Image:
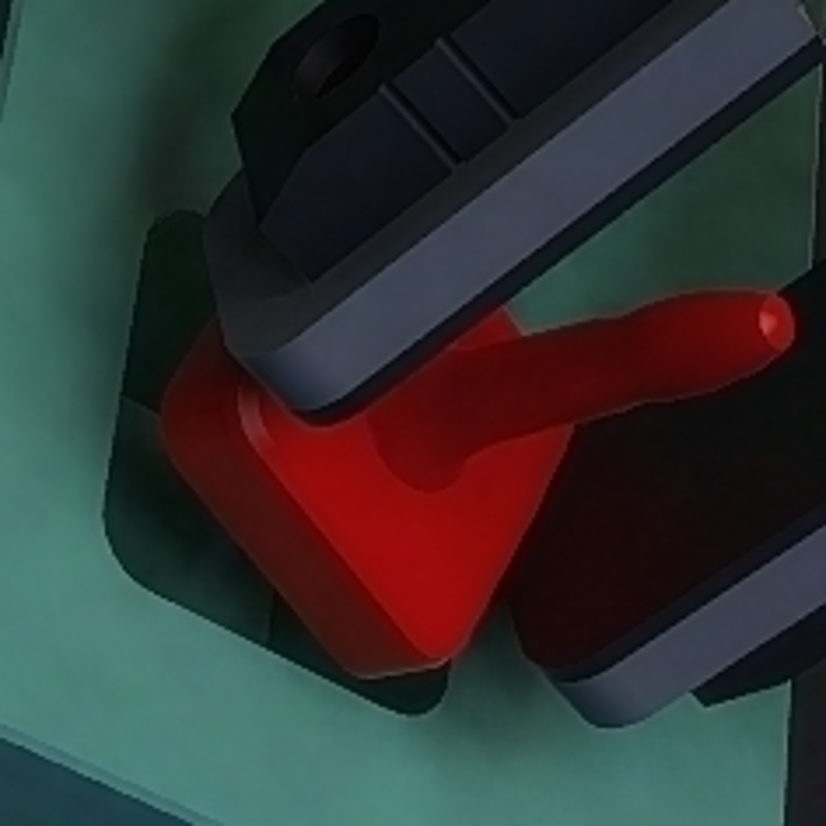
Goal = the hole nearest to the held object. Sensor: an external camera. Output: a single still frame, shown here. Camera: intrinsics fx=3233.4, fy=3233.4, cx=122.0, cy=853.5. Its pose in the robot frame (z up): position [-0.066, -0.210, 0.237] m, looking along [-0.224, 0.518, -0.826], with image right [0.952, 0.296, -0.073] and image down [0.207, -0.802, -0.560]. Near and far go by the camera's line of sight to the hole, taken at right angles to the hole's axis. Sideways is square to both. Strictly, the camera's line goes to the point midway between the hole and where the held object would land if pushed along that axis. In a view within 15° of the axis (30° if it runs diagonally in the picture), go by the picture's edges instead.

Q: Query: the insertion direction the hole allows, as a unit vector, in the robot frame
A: [-0.68, 0.00, -0.74]
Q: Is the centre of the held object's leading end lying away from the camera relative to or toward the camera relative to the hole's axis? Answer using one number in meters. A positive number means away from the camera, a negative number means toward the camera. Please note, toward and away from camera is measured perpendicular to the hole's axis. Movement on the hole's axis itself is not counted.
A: -0.001
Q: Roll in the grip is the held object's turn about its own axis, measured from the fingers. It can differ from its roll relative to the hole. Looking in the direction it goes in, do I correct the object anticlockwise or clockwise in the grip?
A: anticlockwise
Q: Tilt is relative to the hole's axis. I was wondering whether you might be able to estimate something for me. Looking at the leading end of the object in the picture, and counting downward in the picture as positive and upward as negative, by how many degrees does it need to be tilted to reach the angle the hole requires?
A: +12°
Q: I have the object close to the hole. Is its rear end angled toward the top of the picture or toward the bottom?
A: Bottom
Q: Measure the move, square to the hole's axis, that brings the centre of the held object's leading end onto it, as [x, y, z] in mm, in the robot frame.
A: [0.6, 0.2, -0.5]
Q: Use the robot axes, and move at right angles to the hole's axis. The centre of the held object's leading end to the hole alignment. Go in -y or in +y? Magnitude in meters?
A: 0.000 m
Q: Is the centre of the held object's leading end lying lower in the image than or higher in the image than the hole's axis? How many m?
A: higher, 0.001 m
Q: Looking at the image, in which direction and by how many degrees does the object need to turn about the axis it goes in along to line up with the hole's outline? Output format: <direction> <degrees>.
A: counterclockwise 19
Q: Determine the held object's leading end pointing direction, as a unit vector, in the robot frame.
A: [-0.79, 0.12, -0.61]
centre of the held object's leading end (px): (331, 434)
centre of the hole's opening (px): (298, 462)
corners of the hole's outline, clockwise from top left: (153, 185), (480, 372), (443, 736), (93, 564)
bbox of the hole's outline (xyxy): [93, 185, 480, 736]
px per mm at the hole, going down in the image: 14.9
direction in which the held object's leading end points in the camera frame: [-0.67, 0.08, 0.74]
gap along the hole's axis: 0.004 m
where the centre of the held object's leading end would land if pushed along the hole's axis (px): (290, 458)
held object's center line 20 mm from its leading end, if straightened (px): (539, 313)
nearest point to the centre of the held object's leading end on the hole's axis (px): (340, 438)
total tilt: 12°
